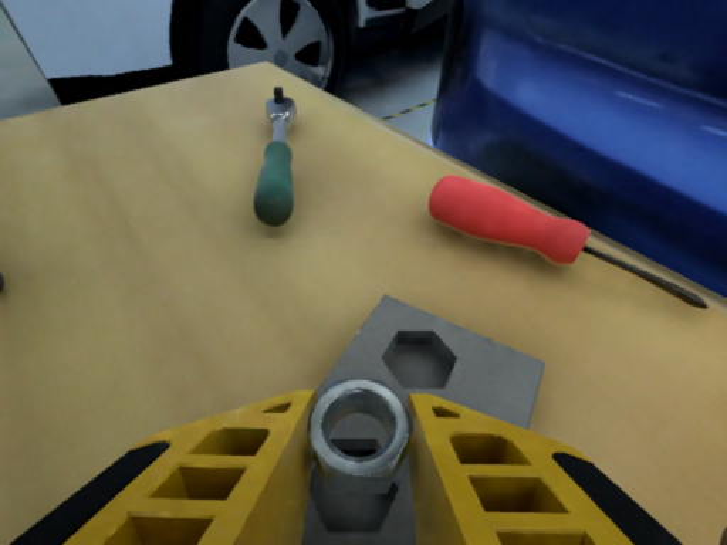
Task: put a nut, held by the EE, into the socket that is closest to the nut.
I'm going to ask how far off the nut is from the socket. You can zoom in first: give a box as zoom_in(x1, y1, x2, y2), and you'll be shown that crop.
zoom_in(240, 305, 480, 545)
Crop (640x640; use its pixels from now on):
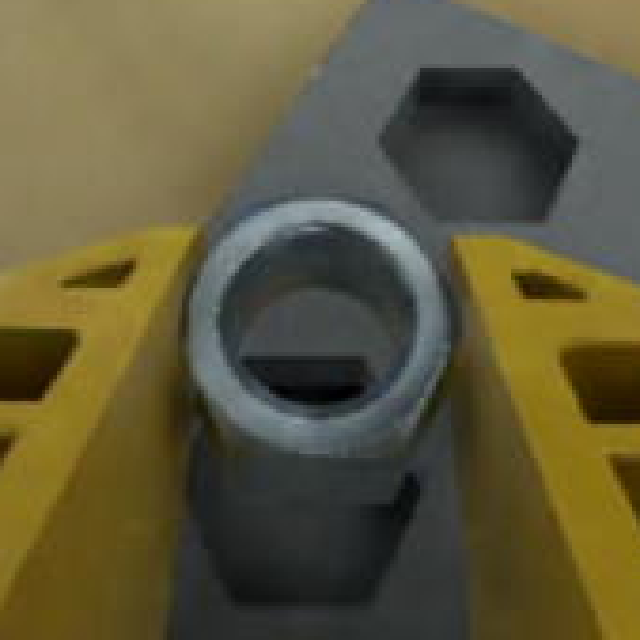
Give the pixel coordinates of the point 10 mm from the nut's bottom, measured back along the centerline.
(317, 321)
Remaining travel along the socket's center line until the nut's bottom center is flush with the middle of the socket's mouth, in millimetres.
Can't tell exactly when looking along the axis: probably 16 to 29 mm. A side view would help.
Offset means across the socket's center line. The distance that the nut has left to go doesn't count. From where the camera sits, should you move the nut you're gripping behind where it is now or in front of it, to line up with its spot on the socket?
In front
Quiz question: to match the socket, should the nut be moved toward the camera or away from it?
Toward it
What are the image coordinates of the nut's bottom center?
(316, 372)
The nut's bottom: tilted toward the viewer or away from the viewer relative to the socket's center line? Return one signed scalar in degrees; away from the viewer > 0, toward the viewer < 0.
-4
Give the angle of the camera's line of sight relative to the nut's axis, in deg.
23
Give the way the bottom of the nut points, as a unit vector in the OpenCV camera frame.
[-0.02, 0.74, 0.67]
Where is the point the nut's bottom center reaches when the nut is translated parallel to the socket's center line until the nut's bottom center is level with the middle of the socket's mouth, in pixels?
(318, 448)
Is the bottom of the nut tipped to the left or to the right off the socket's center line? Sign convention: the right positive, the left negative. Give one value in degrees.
-1
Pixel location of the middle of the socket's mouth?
(302, 471)
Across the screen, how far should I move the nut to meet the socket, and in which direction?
1.8 mm to the left
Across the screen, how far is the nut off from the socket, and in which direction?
1.8 mm to the right
